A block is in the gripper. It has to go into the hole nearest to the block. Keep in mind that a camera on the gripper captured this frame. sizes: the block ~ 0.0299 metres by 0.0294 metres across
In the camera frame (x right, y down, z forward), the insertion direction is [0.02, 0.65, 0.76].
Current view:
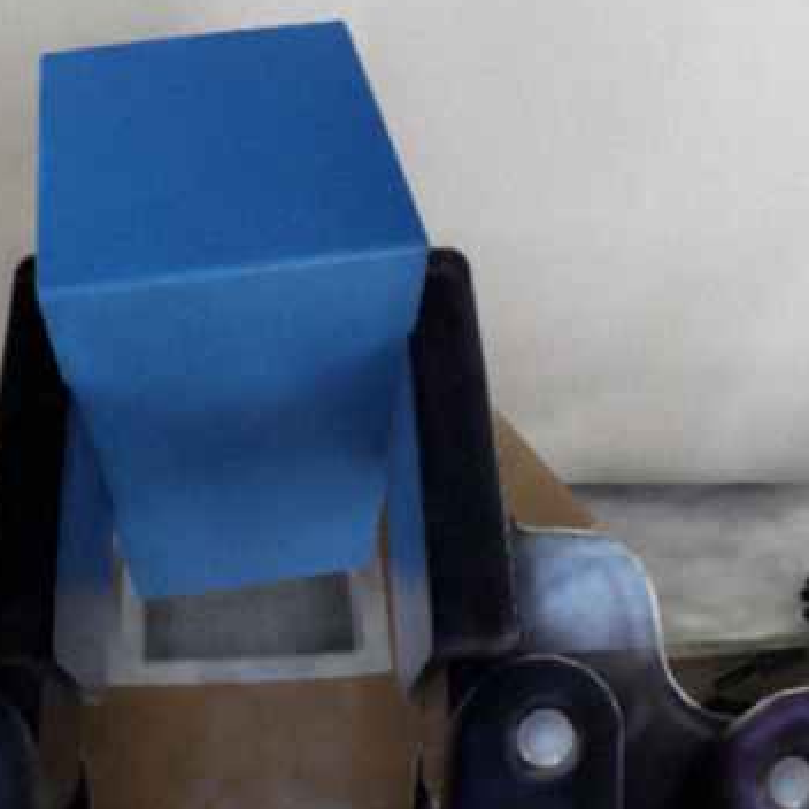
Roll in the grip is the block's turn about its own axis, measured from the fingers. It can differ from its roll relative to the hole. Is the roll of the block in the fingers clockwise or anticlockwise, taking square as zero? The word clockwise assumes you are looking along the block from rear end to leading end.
Anticlockwise
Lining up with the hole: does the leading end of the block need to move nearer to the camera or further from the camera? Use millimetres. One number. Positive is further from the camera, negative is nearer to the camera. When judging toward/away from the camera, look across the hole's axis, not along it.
-6.3
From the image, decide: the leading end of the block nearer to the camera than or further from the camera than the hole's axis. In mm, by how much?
Further, 6.3 mm
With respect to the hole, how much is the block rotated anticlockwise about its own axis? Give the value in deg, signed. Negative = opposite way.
7
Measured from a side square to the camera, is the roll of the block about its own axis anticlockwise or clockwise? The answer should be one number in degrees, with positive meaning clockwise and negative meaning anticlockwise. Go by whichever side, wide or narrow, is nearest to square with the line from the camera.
-4
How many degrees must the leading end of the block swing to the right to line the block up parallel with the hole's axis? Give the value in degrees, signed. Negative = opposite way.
1
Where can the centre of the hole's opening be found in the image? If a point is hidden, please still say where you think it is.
[238, 546]
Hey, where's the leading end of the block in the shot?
[236, 482]
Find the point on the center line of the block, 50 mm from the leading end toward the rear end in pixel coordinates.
[217, 217]
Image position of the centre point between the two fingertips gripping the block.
[244, 298]
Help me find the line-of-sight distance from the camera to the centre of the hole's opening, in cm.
13.1 cm
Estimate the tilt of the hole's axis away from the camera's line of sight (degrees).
24°
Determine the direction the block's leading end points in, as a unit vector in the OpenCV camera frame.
[0.00, 0.66, 0.75]
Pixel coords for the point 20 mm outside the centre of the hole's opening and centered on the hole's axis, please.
[228, 478]
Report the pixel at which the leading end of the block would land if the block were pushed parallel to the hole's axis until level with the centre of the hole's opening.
[239, 504]
